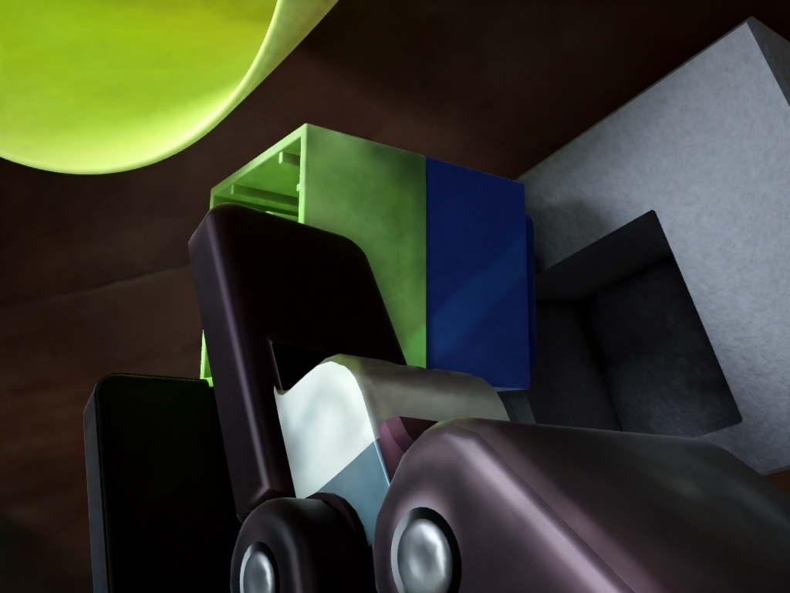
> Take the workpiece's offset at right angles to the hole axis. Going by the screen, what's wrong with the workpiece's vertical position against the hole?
It's high
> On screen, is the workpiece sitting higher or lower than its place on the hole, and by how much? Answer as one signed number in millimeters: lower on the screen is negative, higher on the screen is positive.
+7.9 mm
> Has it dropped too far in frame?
No
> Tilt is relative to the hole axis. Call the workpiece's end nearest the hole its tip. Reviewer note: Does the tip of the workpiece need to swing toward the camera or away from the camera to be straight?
The tip needs to swing 8° away from the camera.
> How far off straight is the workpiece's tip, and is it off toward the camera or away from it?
8°, toward the camera
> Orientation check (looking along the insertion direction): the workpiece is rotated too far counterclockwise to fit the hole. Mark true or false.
False
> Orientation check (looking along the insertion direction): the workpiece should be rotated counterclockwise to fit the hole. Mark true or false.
True
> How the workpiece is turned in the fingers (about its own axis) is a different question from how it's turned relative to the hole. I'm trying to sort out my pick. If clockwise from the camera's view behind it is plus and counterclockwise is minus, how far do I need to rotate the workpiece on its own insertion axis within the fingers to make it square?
-31°
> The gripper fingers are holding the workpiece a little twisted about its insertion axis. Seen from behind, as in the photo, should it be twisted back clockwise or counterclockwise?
Counterclockwise
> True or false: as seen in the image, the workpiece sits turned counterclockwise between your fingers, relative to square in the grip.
False
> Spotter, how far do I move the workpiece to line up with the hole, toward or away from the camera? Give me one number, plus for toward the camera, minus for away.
+20.1 mm
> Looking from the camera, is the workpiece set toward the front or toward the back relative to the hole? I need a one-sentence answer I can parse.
It is set toward the back.
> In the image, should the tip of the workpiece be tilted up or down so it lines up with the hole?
up
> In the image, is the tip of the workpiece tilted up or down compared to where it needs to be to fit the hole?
down
